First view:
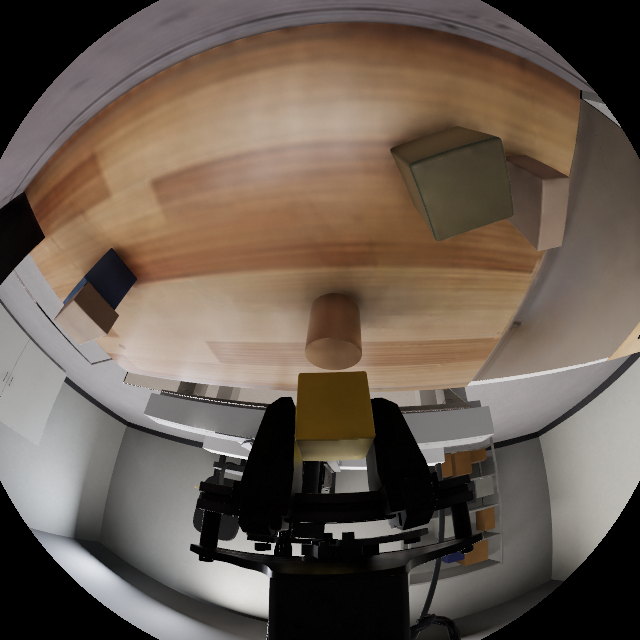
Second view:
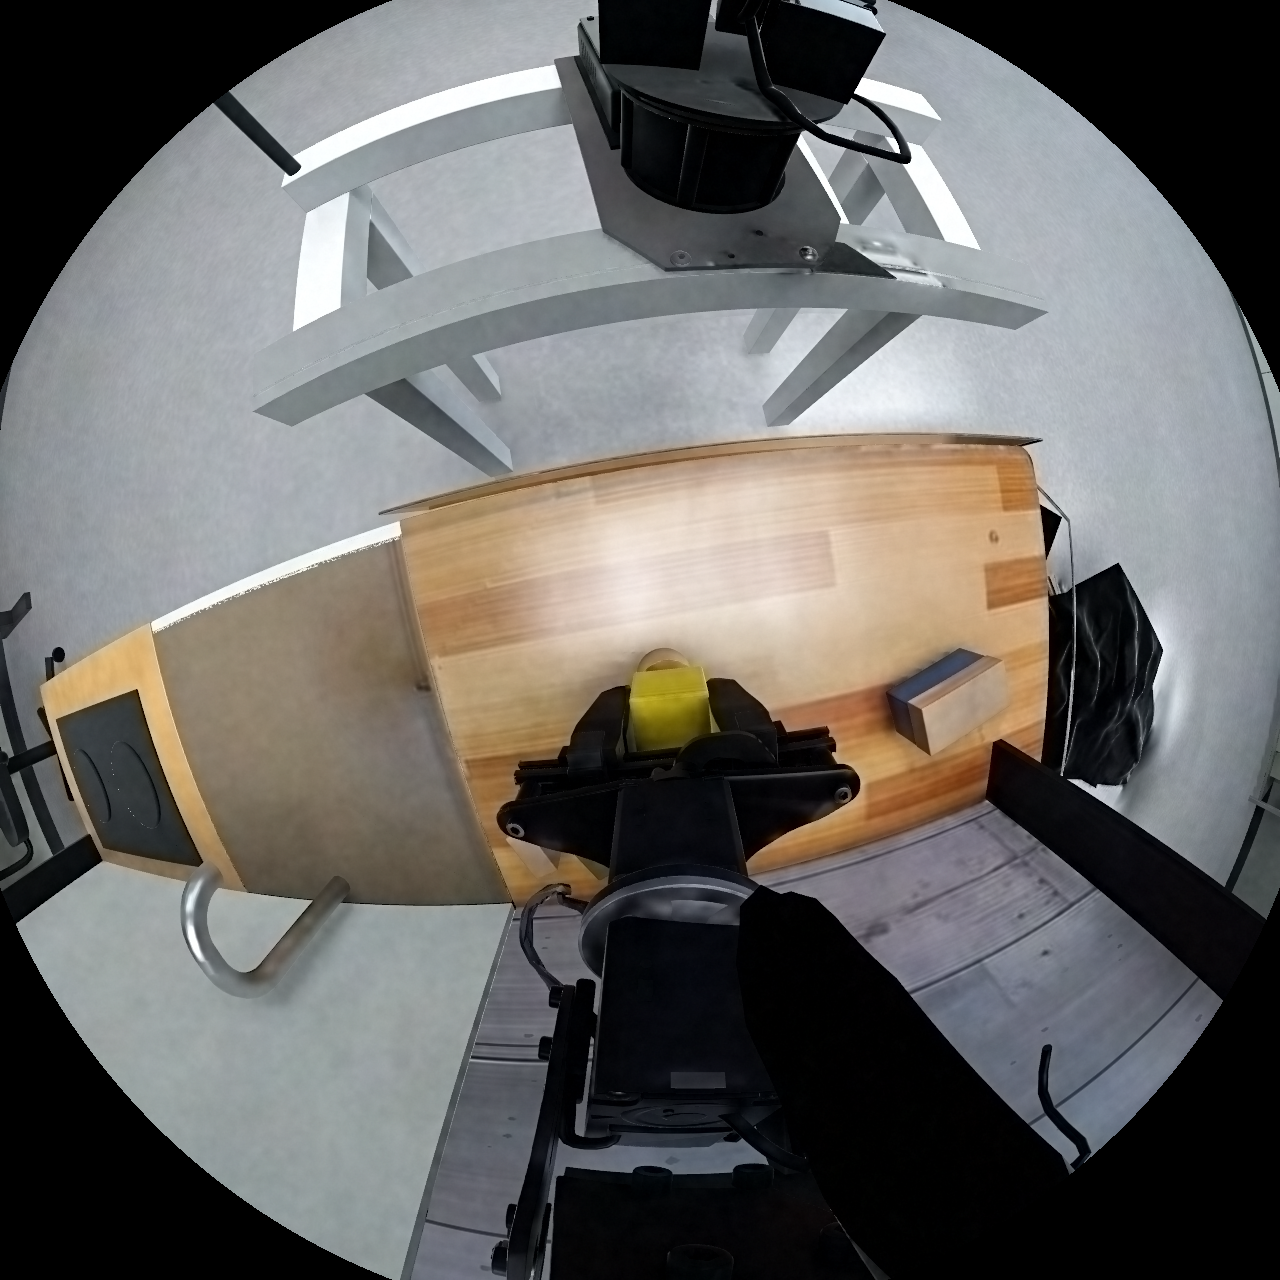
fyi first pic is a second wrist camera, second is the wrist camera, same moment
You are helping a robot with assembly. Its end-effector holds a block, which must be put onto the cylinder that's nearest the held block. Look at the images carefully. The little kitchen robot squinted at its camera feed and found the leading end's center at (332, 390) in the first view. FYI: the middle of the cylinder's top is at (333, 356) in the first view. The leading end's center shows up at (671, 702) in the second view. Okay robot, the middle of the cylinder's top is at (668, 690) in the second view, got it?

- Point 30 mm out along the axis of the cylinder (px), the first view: (330, 414)
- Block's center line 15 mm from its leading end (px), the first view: (333, 420)
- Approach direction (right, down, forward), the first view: [0.07, -0.74, 0.67]
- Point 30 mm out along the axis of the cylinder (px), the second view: (674, 711)
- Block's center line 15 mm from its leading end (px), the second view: (671, 717)
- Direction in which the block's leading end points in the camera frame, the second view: [0.04, -0.26, 0.96]
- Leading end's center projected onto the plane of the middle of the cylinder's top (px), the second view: (667, 690)
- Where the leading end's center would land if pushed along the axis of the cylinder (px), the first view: (333, 356)
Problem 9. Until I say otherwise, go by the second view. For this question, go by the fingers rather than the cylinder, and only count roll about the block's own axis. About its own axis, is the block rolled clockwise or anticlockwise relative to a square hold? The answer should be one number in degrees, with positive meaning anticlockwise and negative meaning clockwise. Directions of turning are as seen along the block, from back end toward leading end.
-1
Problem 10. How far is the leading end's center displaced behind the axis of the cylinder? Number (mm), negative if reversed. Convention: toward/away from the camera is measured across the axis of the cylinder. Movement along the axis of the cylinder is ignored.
0
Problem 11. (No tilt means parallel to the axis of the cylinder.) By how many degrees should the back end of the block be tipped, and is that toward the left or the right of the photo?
5°, toward the right.
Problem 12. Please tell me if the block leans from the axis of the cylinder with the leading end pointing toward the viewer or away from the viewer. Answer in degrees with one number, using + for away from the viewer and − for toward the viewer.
-5
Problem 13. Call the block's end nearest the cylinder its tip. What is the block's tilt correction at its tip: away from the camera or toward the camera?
The tip needs 5° away from the camera.
